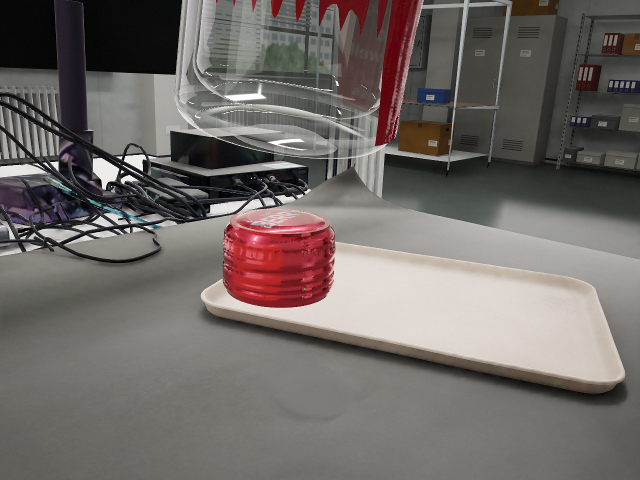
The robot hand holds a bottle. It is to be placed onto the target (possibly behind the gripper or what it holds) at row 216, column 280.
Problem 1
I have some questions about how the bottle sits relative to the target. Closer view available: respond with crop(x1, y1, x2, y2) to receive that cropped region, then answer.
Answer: crop(120, 0, 460, 340)
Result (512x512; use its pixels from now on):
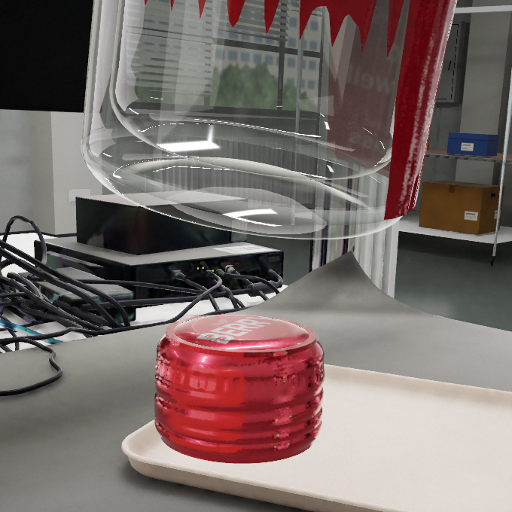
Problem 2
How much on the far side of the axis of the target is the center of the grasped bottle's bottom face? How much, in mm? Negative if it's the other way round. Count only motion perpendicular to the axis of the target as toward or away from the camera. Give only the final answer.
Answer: 5.0
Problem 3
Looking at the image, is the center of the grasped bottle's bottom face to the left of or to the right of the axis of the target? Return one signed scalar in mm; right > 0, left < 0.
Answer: 0.2
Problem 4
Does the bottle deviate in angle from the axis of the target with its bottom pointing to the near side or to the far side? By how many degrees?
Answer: Far side, 9 deg
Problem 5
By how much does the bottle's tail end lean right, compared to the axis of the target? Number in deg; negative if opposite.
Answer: 6
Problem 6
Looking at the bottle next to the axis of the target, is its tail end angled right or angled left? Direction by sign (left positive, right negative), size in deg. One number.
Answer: -6
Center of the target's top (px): (241, 326)
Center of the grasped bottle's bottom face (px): (247, 194)
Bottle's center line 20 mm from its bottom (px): (265, 68)
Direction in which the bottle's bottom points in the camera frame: [-0.17, 0.89, 0.42]
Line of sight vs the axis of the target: 76 deg
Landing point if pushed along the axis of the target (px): (243, 319)
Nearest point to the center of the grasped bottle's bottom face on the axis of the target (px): (245, 197)
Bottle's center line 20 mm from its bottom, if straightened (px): (250, 66)
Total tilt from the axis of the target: 11 deg
